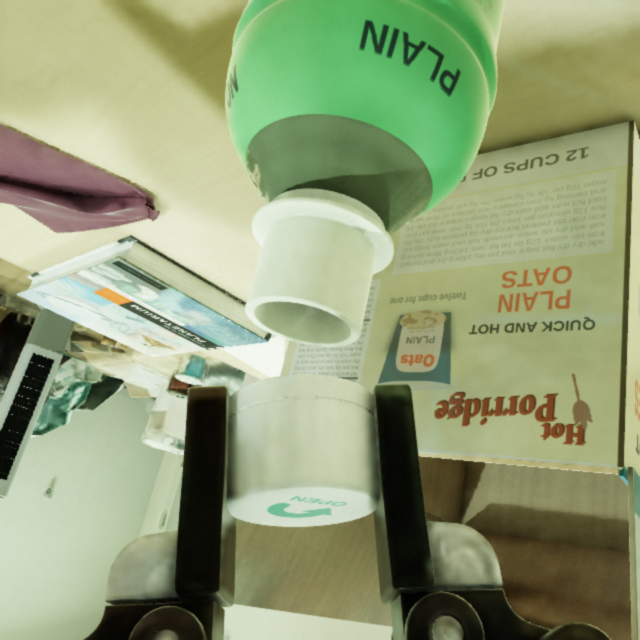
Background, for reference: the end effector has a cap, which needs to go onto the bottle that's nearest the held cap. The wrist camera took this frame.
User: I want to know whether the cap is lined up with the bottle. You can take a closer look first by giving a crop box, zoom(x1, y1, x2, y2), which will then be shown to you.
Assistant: zoom(190, 240, 530, 580)
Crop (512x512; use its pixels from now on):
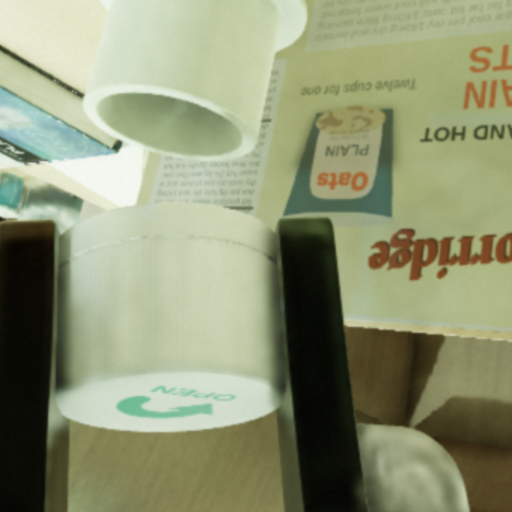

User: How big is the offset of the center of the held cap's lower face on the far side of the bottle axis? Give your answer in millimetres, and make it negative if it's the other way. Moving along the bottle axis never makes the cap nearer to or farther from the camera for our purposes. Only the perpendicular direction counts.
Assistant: 1.8

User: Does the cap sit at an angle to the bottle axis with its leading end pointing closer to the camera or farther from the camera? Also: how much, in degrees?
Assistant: 10.8 deg farther

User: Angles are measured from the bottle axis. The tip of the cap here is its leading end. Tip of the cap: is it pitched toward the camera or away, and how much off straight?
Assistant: Away, 10.8°

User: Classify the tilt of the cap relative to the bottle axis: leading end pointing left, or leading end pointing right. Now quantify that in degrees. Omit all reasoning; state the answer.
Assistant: 12.9 deg left

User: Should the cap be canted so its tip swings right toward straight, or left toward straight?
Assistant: Right

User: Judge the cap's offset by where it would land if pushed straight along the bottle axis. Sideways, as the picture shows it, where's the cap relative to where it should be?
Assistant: Too far right

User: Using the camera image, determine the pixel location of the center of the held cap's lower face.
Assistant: [167, 251]

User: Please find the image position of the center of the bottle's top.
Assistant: [169, 126]

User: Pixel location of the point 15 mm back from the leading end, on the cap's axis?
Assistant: [169, 360]

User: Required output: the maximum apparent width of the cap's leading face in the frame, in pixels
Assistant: 226

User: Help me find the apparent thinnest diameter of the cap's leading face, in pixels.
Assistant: 91

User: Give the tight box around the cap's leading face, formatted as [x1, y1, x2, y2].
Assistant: [54, 201, 279, 292]

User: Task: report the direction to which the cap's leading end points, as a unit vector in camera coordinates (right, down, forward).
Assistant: [-0.03, -0.85, 0.52]

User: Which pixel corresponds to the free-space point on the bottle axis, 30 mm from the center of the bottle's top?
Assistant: [118, 336]

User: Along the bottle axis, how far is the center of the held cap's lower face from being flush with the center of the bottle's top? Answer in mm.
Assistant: 17.2 mm

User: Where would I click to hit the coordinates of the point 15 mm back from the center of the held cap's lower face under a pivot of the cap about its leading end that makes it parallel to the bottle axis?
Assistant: [142, 361]

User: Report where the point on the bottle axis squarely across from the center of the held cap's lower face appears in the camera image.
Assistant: [141, 242]

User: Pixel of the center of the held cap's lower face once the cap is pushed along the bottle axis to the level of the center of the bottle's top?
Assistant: [193, 137]
